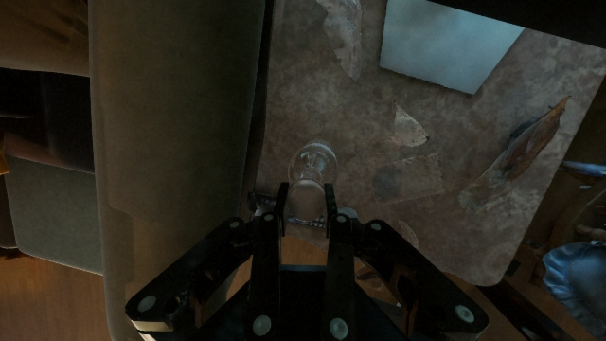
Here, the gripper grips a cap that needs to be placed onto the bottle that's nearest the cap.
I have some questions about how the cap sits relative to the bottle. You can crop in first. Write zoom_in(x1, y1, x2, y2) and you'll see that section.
zoom_in(250, 170, 350, 270)
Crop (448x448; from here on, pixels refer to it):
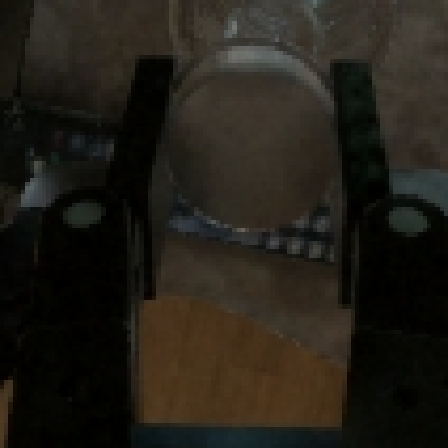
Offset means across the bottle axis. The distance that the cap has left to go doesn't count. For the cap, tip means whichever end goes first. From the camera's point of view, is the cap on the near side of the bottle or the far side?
The near side.
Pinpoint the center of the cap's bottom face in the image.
x=253, y=120
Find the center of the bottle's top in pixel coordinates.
x=272, y=48
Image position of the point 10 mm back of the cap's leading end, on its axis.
x=248, y=141
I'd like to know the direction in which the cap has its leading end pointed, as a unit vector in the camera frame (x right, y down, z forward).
[0.10, -0.20, 0.97]
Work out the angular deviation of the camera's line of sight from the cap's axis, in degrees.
20
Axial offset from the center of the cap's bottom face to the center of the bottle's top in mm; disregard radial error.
Hard to tell at this size: probably 52 to 75 mm. A closer look would settle it.
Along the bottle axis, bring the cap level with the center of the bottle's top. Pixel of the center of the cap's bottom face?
x=276, y=31
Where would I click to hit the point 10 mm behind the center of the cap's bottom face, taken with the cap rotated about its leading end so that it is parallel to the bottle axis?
x=248, y=142
